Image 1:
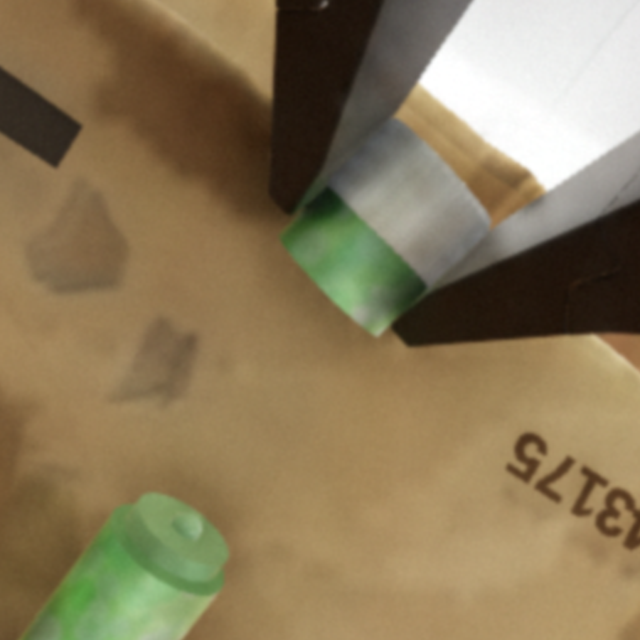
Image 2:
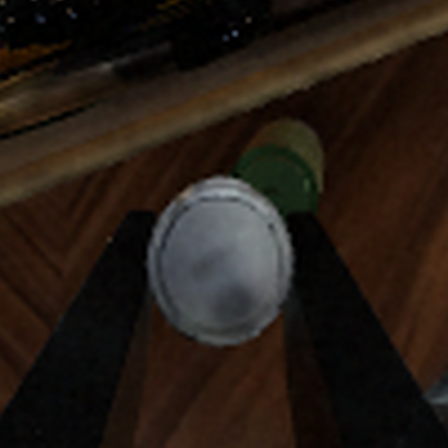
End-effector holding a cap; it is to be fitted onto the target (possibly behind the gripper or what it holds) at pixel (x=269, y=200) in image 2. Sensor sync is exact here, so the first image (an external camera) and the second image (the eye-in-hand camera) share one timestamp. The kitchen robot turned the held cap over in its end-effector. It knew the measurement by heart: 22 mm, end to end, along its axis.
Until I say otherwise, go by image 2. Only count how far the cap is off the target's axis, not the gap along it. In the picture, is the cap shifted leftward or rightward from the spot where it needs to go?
It's shifted leftward.

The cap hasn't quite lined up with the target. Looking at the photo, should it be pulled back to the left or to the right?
It should be pulled back to the right.

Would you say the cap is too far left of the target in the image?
Yes

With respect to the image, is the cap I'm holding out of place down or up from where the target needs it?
up

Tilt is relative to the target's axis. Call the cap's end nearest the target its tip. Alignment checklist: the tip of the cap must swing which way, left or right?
right

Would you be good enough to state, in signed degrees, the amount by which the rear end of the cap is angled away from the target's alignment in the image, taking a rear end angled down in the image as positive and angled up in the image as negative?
-7°

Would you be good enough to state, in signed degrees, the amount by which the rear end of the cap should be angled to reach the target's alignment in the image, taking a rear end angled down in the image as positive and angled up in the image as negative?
+7°

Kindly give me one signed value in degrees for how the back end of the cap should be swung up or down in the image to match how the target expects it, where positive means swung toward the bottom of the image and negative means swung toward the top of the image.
+7°
